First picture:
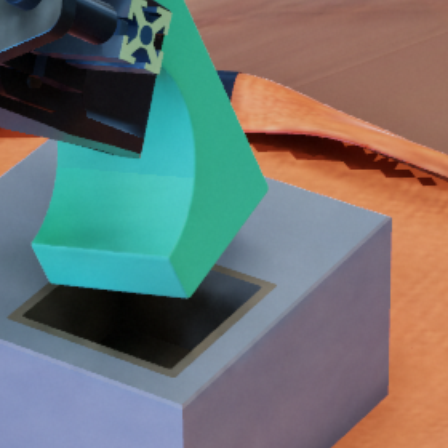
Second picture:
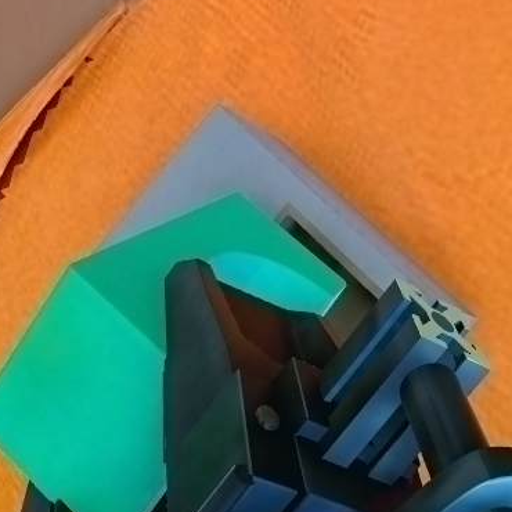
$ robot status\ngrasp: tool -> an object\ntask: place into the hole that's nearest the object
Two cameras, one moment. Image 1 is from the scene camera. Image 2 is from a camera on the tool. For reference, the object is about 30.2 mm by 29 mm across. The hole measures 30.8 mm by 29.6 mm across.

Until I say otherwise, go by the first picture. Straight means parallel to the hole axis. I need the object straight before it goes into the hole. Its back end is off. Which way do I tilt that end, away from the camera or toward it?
Away from the camera.
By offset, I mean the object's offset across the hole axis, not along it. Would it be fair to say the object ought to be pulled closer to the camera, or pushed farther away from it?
pulled
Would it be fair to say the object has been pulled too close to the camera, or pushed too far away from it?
pushed
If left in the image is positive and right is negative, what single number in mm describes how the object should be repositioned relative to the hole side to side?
+3.4 mm
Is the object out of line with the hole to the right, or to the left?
right
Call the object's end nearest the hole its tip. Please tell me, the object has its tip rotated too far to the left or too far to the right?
Too far to the right.
